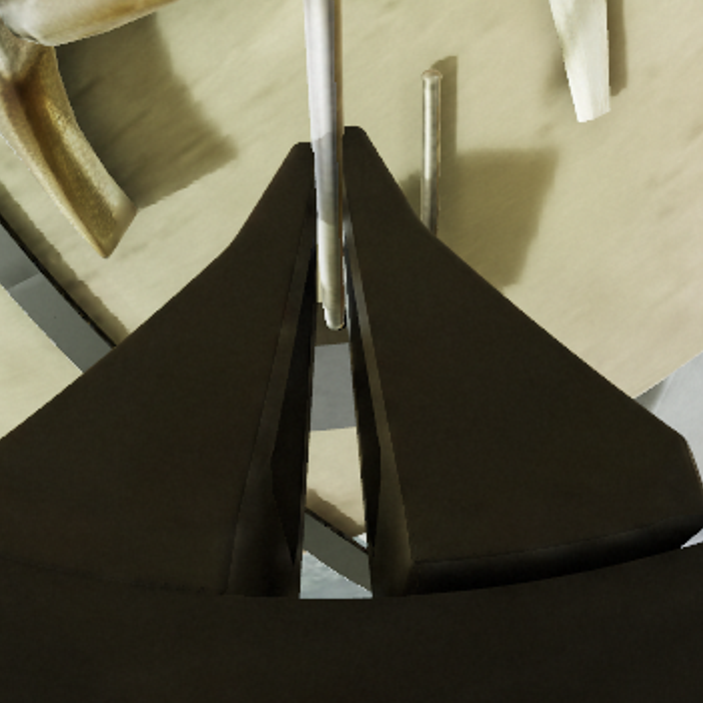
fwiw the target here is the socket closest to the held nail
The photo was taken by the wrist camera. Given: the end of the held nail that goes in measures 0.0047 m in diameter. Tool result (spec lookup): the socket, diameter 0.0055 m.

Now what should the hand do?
Tilt the held nail's rear end 15° to the far side, pivoting on its leading end. Move the held nail 9.6 mm to the far side. Then push it straight in.
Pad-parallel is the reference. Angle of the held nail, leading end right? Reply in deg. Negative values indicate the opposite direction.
0
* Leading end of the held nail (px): (335, 322)
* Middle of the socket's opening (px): (336, 321)
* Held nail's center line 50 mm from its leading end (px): (329, 185)
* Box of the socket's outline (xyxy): [324, 312, 348, 330]
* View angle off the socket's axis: 41°
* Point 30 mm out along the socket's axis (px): (334, 227)
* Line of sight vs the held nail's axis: 26°
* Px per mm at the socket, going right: 4.5
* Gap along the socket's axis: 10.6 mm
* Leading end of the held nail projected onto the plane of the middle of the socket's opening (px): (336, 352)
